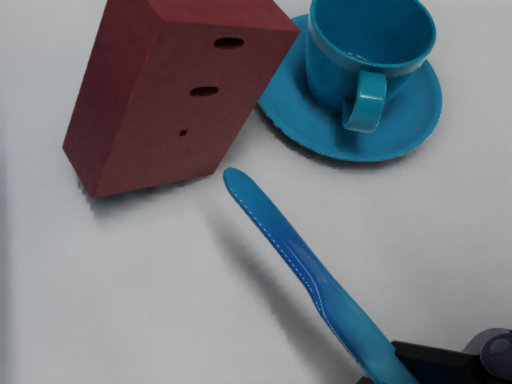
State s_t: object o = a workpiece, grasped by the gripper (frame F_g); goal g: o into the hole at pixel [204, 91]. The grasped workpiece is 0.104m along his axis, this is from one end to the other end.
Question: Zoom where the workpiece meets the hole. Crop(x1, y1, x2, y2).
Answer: crop(110, 60, 360, 310)
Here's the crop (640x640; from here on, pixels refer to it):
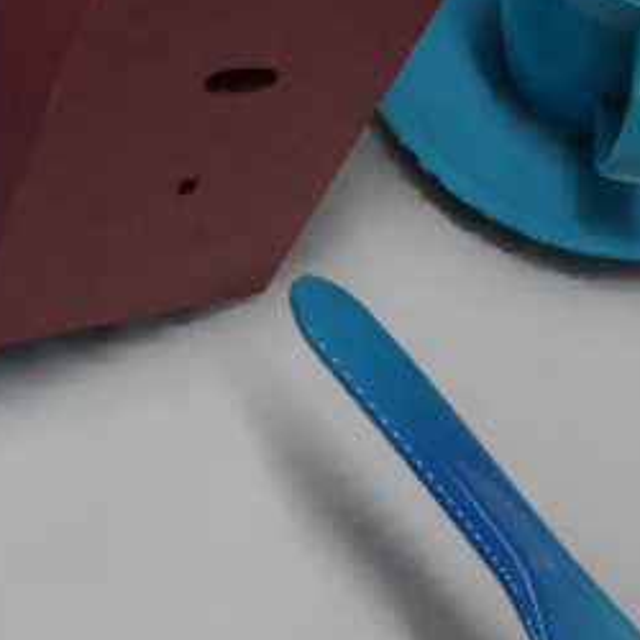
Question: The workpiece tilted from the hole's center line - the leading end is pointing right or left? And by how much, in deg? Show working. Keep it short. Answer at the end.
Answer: Leading end at (299, 280)
50 mm back along its center line: (556, 592)
If it were straight, that would be at (535, 606)
The difference has a component of 24.0 px right
At about 8.56 px/mm, that's 24.0 / 8.56 = 2.8 mm
Its back end leans asin(2.8 / 50) = 3° that way, so its leading end points left
Answer: left, 3 degrees
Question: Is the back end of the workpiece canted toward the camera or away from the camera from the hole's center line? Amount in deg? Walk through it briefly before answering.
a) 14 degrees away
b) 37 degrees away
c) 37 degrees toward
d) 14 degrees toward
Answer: If it were straight, the workpiece would be seen about 64° from end-on
It's seen about 78° from end-on
Its back end leans 78 - 64 = 14° away from the camera, so its leading end points toward the camera
Answer: a
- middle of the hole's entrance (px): (241, 80)
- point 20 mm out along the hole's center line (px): (320, 184)
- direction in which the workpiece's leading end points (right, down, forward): [-0.63, -0.76, 0.14]
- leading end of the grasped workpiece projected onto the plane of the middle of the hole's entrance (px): (183, 119)
